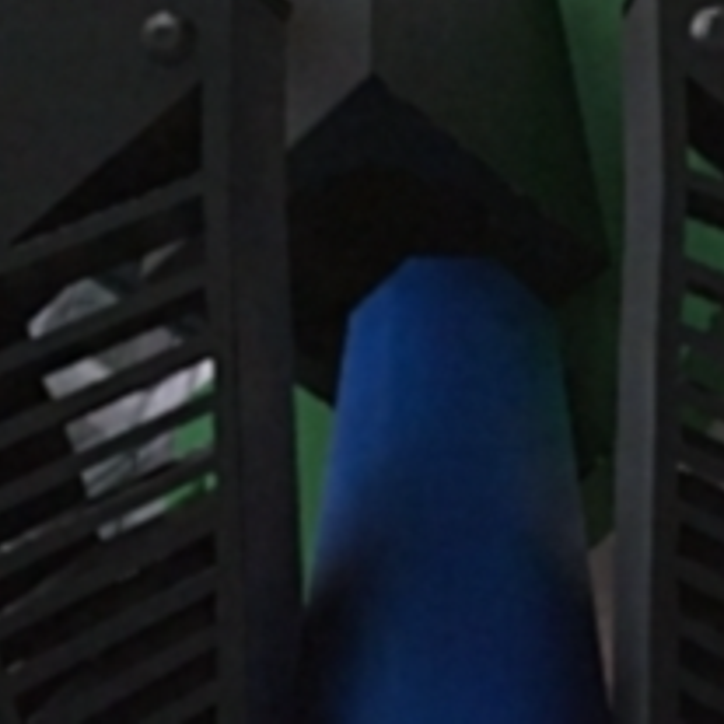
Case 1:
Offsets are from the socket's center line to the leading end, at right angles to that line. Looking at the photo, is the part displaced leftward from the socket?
No
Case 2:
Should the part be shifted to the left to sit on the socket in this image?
Yes
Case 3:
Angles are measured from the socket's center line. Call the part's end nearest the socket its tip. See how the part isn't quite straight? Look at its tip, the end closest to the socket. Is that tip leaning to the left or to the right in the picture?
Right
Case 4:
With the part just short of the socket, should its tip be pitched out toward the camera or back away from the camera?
Out toward the camera
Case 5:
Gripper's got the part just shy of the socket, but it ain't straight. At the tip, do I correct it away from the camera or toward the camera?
Toward
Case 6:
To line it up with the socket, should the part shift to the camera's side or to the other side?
the camera's side
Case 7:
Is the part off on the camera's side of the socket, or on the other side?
the other side
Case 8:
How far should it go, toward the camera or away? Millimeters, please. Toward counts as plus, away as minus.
+4.5 mm
